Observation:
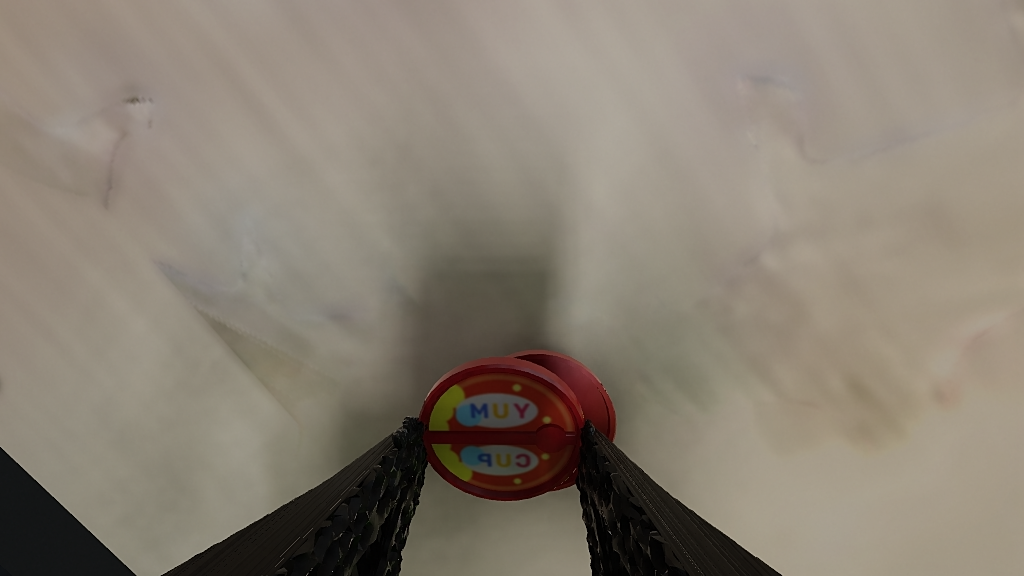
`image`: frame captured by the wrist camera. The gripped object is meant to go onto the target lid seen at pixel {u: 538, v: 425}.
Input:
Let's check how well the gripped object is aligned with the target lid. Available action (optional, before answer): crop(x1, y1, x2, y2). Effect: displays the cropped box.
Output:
crop(260, 136, 700, 576)
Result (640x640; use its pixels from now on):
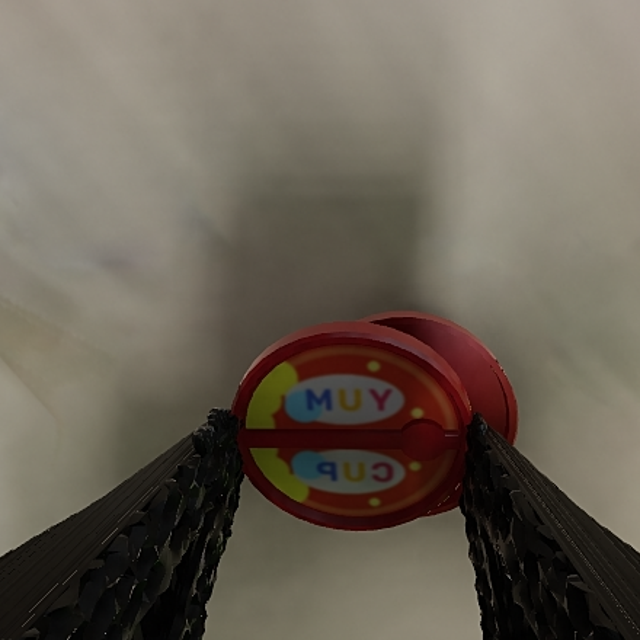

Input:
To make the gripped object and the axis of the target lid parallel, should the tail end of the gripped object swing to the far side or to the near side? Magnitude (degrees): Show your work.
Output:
Leading end at (352, 425)
10 mm back along its center line: (348, 465)
If it were straight, that would be at (348, 459)
The difference has a component of 6.8 px to the far side
At about 4.75 px/mm, that's 6.8 / 4.75 = 1.4 mm
Its tail end leans asin(1.4 / 10) = 8° that way, so its leading end points to the near side
So: near side, 8°

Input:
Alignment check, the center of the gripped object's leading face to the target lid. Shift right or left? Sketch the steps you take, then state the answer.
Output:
Leading end at (352, 425), target lid at (404, 421)
Gap along the axis ≈ 6.9 mm
Pushed straight on, it lands at (354, 406)
Its miss has a component of 50.2 px left
Scale that way ≈ 4.42 px/mm
Offset = 50.2 / 4.42 = 11.4 mm
So: right

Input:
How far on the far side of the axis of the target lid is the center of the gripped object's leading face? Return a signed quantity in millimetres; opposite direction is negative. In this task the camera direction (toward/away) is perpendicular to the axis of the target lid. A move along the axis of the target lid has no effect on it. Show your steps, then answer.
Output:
Leading end at (352, 425), target lid at (404, 421)
Gap along the axis ≈ 6.9 mm
Pushed straight on, it lands at (354, 406)
Its miss has a component of 12.6 px to the near side
Scale that way ≈ 4.04 px/mm
Offset = 12.6 / 4.04 = 3.1 mm
So: -3.1
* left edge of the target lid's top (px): (294, 416)
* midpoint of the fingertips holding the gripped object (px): (351, 438)
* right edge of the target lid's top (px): (517, 427)
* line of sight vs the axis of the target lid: 34°
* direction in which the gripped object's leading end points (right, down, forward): [0.05, -0.30, 0.95]
